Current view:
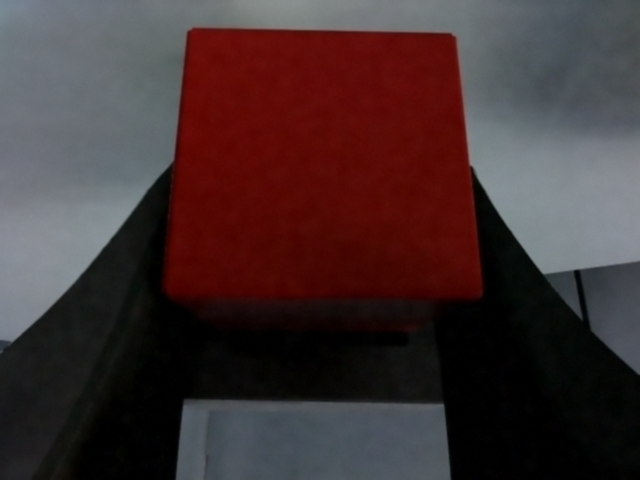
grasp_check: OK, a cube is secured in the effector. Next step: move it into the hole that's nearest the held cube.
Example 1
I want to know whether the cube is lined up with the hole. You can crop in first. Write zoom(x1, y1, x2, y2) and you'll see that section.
zoom(100, 70, 470, 440)
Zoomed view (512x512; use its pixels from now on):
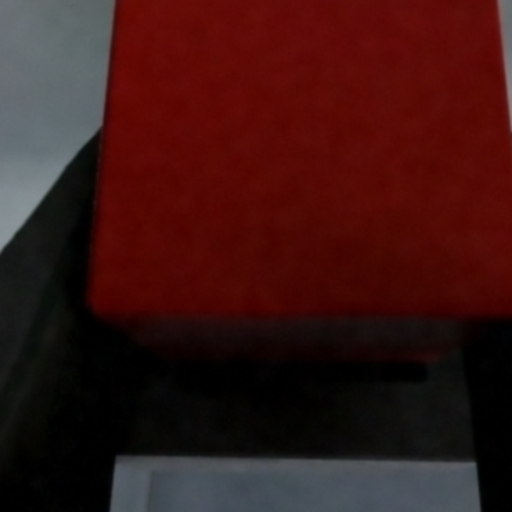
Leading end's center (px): (298, 230)
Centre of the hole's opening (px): (294, 250)
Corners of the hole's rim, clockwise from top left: (178, 135), (414, 144), (427, 382), (153, 376)
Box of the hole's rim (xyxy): [153, 135, 427, 382]
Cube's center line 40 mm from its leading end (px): (304, 139)
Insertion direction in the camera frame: [-0.04, 0.38, 0.92]
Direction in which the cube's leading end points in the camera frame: [-0.03, 0.30, 0.95]
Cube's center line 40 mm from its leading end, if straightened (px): (309, 116)
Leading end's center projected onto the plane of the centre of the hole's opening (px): (297, 247)
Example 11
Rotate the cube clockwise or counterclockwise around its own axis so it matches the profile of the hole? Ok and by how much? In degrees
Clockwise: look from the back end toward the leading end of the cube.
Clockwise, 1°
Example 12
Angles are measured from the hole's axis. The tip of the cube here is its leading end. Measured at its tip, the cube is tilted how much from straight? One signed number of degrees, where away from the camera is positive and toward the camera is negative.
+5°
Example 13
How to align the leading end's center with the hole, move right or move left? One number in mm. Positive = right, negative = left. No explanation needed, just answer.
-0.5
